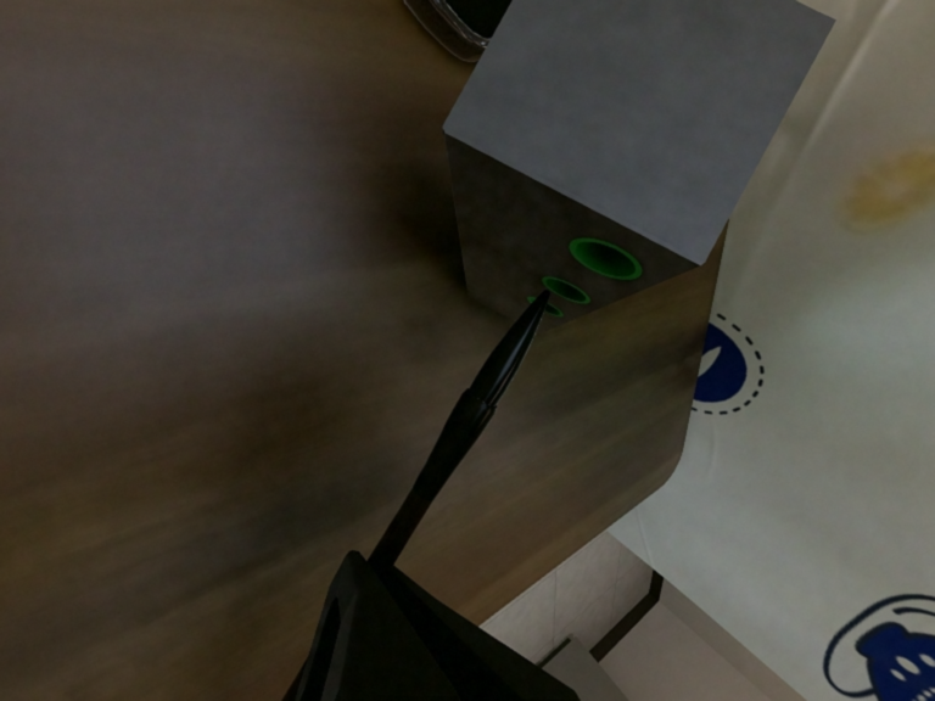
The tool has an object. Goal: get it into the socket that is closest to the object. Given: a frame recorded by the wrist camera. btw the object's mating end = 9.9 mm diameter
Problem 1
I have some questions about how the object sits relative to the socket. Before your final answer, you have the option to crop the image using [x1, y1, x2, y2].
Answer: [450, 240, 610, 400]
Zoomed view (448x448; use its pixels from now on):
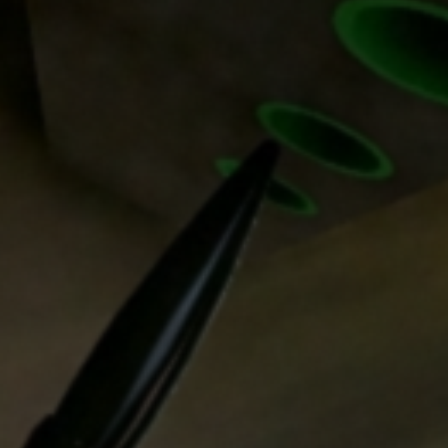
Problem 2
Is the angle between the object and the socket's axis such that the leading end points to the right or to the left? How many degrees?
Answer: Right, 3°
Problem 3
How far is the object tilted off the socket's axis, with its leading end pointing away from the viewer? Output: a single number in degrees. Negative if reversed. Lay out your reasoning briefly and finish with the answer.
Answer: If it were straight, the object would be seen about 74° from end-on
It's seen about 79° from end-on
Its tail end leans 79 - 74 = 5° away from the viewer, so its leading end points toward the viewer
Answer: -5
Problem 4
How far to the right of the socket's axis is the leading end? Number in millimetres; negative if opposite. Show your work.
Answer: Leading end at (275, 139), socket at (323, 141)
Gap along the axis ≈ 1.4 mm
Pushed straight in, it lands at (282, 127)
Its miss has a component of 42.5 px to the left
Scale that way ≈ 9.68 px/mm
Offset = 42.5 / 9.68 = 4.4 mm
Answer: -4.4
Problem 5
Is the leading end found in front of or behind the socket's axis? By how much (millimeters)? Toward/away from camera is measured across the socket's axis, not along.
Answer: Behind, 1.9 mm
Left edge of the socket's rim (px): (267, 114)
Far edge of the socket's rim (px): (313, 156)
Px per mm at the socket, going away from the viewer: 2.9
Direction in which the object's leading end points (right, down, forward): [0.52, -0.85, -0.08]
